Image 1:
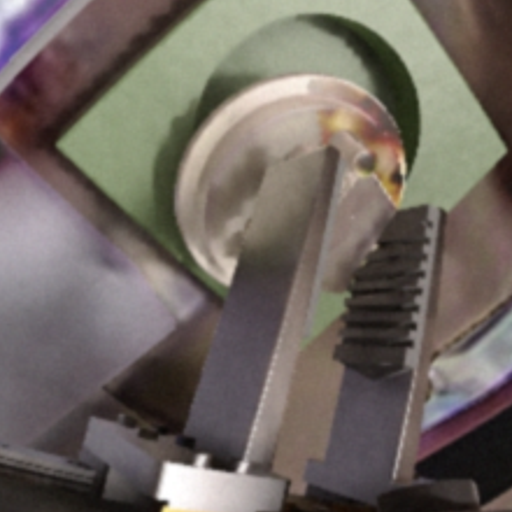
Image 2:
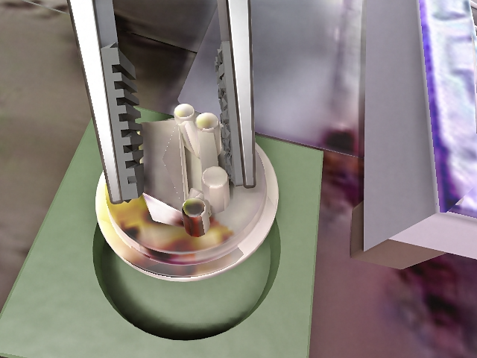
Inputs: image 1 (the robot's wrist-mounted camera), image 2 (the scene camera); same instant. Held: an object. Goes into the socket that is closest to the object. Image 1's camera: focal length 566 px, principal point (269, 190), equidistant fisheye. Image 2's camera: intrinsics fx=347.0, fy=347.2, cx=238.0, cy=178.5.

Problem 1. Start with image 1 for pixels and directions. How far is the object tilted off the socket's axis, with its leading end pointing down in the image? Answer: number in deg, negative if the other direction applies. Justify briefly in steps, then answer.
Leading end at (293, 188)
20 mm back along its center line: (320, 221)
If it were straight, that would be at (317, 212)
The difference has a component of 10.0 px down in the image
At about 3.74 px/mm, that's 10.0 / 3.74 = 2.7 mm
Its tail end leans asin(2.7 / 20) = 8° that way, so its leading end points up in the image
Answer: -8
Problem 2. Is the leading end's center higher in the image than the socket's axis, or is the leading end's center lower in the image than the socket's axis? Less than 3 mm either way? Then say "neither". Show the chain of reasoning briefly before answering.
Leading end at (293, 188), socket at (314, 135)
Gap along the axis ≈ 7.0 mm
Pushed straight in, it lands at (286, 181)
Its miss has a component of 43.9 px down in the image
Scale that way ≈ 3.32 px/mm
Offset = 43.9 / 3.32 = 13.2 mm
Answer: Lower
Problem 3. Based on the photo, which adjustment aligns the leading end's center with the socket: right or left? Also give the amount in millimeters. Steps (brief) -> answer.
Leading end at (293, 188), socket at (314, 135)
Gap along the axis ≈ 7.0 mm
Pushed straight in, it lands at (286, 181)
Its miss has a component of 28.1 px left
Scale that way ≈ 3.27 px/mm
Offset = 28.1 / 3.27 = 8.6 mm
Answer: Right, 8.6 mm
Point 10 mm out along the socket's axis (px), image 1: (327, 143)
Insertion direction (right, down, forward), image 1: [-0.26, -0.30, 0.92]
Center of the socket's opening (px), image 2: (190, 238)
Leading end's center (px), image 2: (189, 193)
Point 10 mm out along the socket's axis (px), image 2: (191, 230)
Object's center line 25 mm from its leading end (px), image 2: (182, 156)
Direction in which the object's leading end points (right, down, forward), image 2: [-0.03, 0.51, 0.86]
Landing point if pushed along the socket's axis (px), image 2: (189, 200)
